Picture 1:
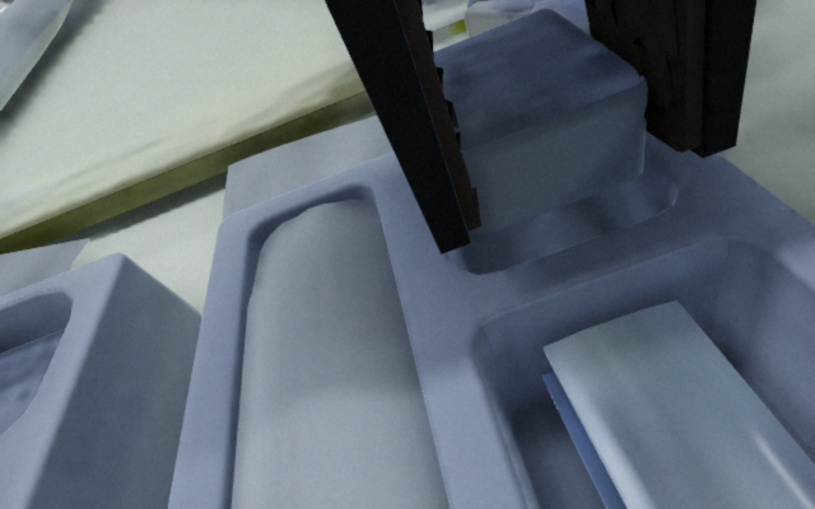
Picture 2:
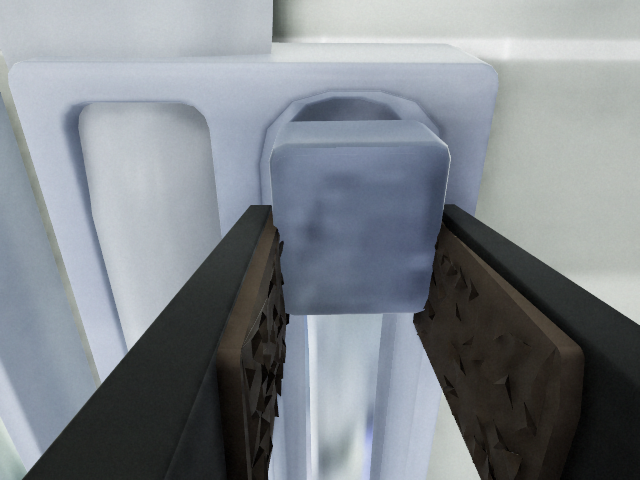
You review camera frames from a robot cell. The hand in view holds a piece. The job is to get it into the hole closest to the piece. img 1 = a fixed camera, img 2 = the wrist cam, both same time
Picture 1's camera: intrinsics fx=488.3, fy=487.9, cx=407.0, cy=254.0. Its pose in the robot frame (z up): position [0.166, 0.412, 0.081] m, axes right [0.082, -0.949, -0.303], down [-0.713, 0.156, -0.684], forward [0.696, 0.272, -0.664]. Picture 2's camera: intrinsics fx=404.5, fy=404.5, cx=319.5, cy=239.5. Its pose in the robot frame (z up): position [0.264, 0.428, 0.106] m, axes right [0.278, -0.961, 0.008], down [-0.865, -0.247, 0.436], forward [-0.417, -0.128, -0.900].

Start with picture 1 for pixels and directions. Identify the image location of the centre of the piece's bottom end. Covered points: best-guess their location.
[523, 159]
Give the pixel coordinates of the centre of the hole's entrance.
[532, 177]
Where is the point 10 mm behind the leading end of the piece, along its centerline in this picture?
[515, 109]
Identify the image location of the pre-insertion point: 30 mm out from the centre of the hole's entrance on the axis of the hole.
[503, 4]
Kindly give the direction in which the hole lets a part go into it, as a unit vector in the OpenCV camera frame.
[0.30, 0.68, 0.66]
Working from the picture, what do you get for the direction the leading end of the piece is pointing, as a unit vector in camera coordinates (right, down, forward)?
[0.29, 0.66, 0.70]
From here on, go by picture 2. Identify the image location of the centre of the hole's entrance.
[350, 200]
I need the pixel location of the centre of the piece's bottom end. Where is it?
[349, 199]
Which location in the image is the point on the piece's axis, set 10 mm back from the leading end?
[354, 221]
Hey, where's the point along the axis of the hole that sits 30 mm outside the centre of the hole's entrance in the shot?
[367, 273]
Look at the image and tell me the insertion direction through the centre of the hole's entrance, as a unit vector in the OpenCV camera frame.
[-0.01, -0.44, 0.90]
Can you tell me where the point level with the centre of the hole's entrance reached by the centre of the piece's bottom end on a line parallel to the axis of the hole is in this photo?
[348, 194]
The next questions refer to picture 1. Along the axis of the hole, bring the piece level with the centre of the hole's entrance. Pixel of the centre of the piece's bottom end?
[526, 174]
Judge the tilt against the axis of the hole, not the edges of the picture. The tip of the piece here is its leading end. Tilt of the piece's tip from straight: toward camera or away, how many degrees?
Away, 2°
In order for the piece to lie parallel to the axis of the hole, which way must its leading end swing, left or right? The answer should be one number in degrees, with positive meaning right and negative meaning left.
1
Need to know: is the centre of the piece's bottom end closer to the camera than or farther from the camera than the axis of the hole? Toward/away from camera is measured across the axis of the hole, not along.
Farther
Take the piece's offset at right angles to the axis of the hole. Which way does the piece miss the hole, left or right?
left
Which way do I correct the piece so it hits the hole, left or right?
right
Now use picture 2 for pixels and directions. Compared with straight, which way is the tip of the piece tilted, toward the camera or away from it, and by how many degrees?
Toward the camera, 3°
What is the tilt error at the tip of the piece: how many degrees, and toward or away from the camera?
3° toward the camera
